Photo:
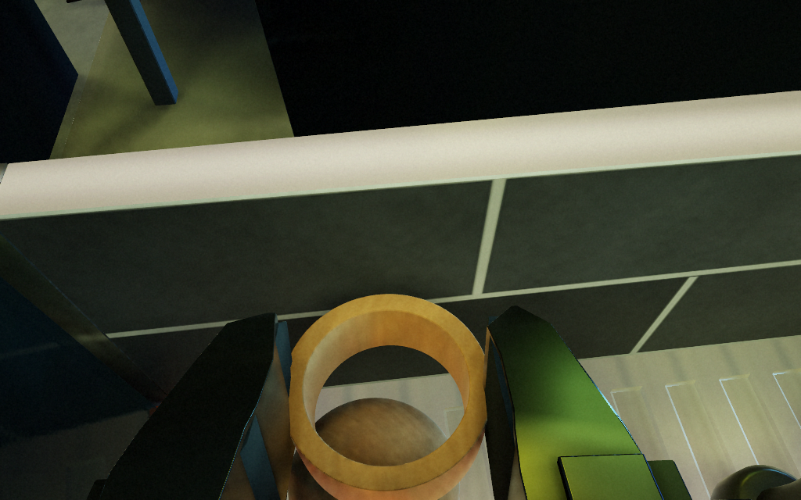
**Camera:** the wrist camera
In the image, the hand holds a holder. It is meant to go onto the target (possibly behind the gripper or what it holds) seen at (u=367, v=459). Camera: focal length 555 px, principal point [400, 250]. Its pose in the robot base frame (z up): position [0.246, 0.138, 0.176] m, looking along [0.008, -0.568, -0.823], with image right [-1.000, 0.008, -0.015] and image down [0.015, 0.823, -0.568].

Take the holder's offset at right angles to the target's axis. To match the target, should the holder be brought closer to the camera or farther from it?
Closer
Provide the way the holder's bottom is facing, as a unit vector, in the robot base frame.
[-0.01, 0.06, -1.00]
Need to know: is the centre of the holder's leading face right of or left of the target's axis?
Right
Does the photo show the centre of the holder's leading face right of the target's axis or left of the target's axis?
Right
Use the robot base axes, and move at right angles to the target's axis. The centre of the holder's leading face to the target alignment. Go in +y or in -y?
+y
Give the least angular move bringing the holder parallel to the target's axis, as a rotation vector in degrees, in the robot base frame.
[-4, 0, 0]
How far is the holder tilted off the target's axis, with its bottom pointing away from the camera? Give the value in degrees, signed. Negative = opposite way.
-4
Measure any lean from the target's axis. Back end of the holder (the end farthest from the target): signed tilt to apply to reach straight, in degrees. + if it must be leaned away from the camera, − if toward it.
-4°
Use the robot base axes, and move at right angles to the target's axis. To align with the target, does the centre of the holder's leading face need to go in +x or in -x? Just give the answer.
+x
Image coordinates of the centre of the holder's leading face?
[389, 411]
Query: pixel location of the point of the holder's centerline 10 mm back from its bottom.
[387, 392]
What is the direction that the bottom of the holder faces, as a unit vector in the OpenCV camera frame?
[0.02, 0.62, 0.78]
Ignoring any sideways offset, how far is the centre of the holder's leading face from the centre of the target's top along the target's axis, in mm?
Hard to tell from nearly end-on: about 0 to 10 mm. A look from the side would settle it.
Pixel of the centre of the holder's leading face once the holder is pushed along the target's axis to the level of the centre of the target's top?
[390, 422]
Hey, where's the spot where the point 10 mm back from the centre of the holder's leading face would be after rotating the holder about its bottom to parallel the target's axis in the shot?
[387, 395]
